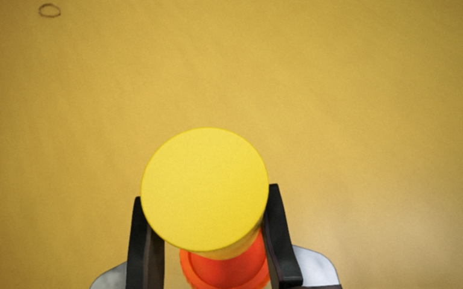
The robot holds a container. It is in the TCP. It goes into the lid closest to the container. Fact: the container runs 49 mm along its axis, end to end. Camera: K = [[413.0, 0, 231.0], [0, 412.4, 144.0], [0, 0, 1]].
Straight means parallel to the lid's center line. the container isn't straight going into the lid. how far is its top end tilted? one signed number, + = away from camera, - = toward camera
-12°
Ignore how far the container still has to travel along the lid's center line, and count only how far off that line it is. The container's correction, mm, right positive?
-2 mm
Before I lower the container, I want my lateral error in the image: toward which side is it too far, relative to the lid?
The right.
